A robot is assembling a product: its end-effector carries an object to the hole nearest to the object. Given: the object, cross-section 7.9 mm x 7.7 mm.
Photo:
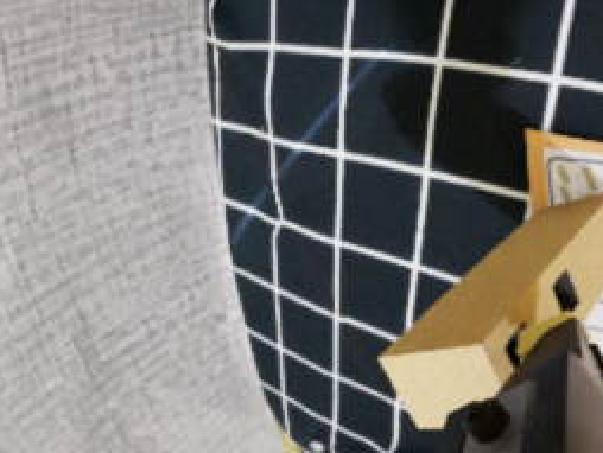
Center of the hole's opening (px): (523, 353)
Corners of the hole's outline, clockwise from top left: (524, 323), (539, 358), (522, 384), (505, 347)
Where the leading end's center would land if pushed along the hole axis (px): (515, 358)
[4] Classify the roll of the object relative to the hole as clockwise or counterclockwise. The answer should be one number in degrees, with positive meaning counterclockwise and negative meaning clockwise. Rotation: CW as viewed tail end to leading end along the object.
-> 16
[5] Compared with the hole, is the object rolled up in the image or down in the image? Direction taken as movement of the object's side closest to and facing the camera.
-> Down
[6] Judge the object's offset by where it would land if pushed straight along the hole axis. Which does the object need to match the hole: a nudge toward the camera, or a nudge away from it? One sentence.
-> It needs a nudge away from the camera.
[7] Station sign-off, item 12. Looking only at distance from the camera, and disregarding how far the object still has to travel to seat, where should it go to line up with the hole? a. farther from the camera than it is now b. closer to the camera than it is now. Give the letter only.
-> a
